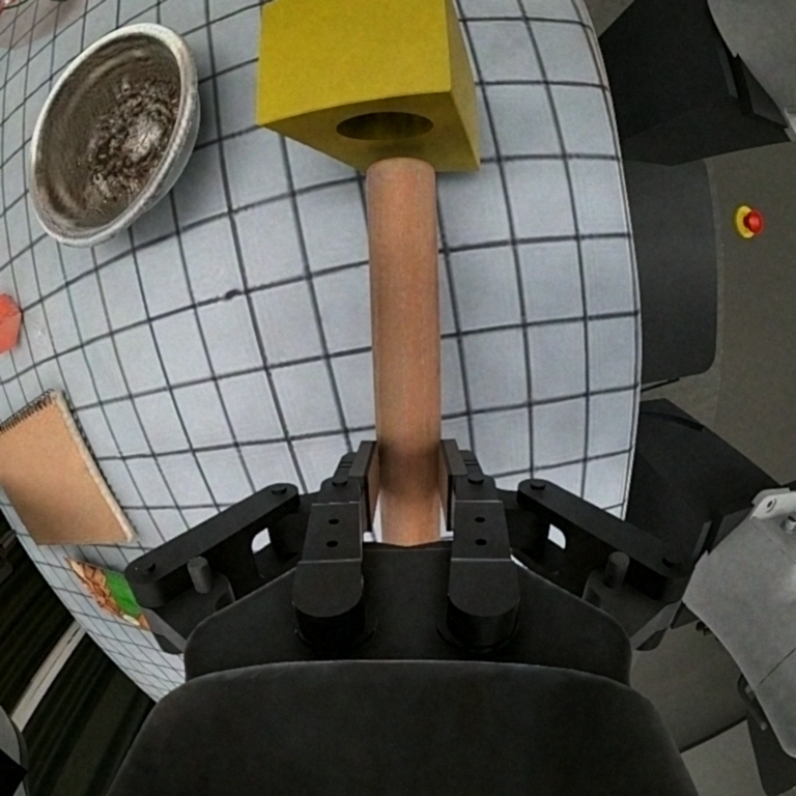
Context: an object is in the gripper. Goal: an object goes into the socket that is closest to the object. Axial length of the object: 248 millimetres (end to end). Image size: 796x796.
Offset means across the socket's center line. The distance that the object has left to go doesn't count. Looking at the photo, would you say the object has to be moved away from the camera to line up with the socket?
No

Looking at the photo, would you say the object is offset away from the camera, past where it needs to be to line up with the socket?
Yes

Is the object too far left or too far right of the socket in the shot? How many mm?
Right, 5.2 mm

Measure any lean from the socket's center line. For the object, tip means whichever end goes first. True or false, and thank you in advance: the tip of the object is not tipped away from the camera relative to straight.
False

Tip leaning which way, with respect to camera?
Away from the camera.
